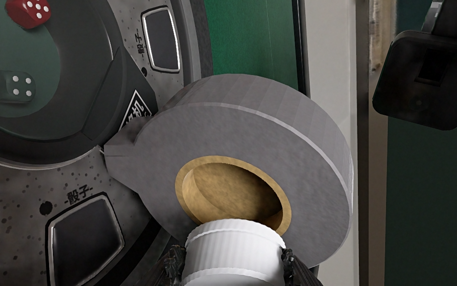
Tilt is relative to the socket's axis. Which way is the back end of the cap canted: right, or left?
It's canted right.
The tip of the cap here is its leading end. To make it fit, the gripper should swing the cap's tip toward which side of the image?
Right
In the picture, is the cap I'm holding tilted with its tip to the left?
Yes
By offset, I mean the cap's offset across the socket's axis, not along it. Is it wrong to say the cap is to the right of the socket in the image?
No
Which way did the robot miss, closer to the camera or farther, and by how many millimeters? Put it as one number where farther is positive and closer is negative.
+7 mm
